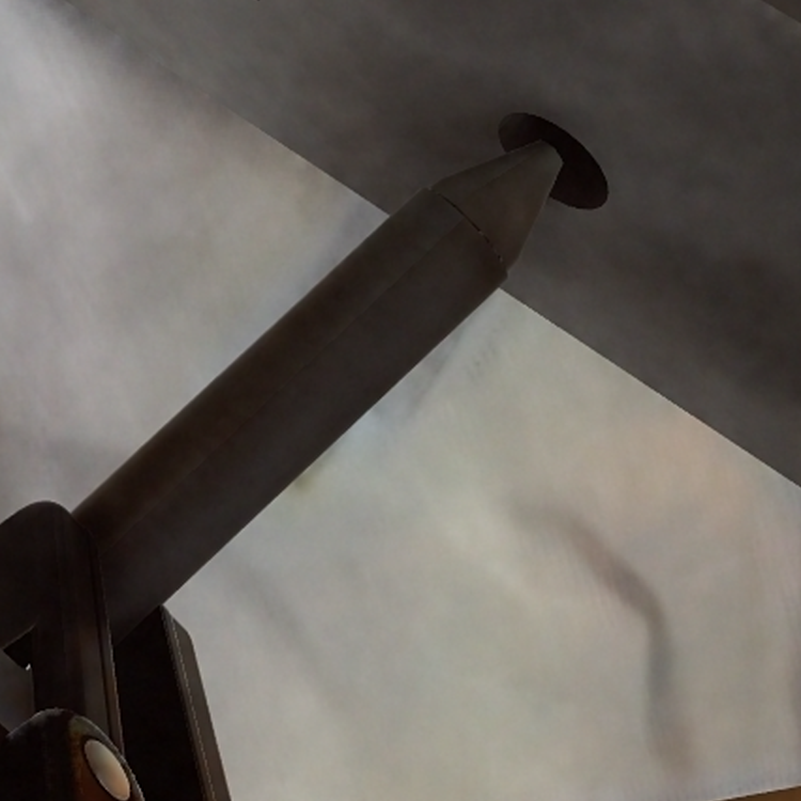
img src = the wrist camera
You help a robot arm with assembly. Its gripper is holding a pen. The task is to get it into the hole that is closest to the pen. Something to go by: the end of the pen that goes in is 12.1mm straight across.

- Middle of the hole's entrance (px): (552, 161)
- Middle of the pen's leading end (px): (554, 148)
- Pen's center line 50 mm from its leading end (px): (174, 504)
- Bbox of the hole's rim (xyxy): [498, 112, 608, 209]
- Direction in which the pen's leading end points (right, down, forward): [0.72, -0.67, 0.14]
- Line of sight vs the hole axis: 62°
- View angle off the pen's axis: 75°
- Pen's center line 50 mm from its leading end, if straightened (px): (230, 538)
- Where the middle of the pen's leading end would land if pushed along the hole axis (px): (563, 138)
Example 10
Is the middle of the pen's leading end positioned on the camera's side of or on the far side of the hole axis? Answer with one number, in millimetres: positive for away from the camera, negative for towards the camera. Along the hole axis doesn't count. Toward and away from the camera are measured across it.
-5.2
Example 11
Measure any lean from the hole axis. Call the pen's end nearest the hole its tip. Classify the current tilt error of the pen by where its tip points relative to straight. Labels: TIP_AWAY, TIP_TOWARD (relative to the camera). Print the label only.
TIP_TOWARD
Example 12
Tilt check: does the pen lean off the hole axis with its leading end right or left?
Right
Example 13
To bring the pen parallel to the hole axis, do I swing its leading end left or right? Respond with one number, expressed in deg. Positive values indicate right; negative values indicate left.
-7
